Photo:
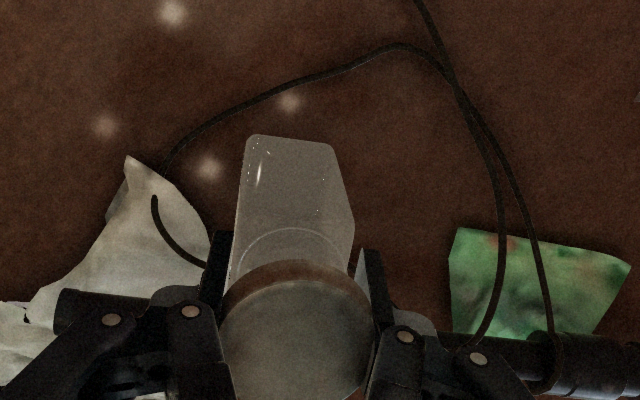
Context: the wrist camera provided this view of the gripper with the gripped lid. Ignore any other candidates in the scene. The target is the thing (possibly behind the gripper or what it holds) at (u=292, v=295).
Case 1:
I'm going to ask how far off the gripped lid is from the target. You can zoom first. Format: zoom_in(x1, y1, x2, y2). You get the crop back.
zoom_in(100, 50, 450, 400)
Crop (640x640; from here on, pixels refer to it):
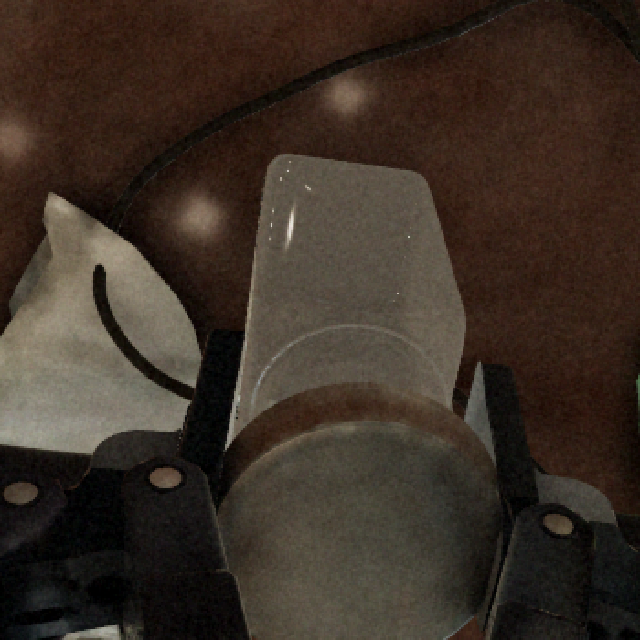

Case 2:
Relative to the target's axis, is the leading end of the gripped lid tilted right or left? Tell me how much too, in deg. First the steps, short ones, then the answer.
Leading end at [355, 509]
10 mm back along its center line: [356, 549]
If it were straight, that would be at [356, 549]
The difference has a component of 0.5 px right
At about 6.85 px/mm, that's 0.5 / 6.85 = 0.1 mm
Its rear end leans asin(0.1 / 10) = 1° that way, so its leading end points left
Answer: 1° left

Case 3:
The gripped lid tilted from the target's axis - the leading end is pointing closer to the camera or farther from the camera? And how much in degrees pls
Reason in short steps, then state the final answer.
If it were straight, the gripped lid would be seen about 35° from end-on
It's seen about 35° from end-on
Its rear end leans 35 - 35 = 0°
Answer: 0°

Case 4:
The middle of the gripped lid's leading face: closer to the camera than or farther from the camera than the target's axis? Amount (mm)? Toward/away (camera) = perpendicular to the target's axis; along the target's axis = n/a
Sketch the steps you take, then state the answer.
Leading end at [355, 509], target at [352, 448]
Gap along the axis ≈ 29.6 mm
Pushed straight on, it lands at [352, 411]
Its miss has a component of 37.2 px closer to the camera
Scale that way ≈ 4.8 px/mm
Offset = 37.2 / 4.8 = 7.8 mm
Answer: 7.8 mm closer

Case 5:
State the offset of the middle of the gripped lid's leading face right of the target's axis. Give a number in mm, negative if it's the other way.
0.2

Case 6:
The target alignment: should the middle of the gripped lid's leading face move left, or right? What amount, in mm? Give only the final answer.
0.2 mm left
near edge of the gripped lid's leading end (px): [352, 380]
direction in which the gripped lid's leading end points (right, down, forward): [-0.06, -0.40, 0.91]
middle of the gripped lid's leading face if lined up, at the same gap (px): [354, 550]
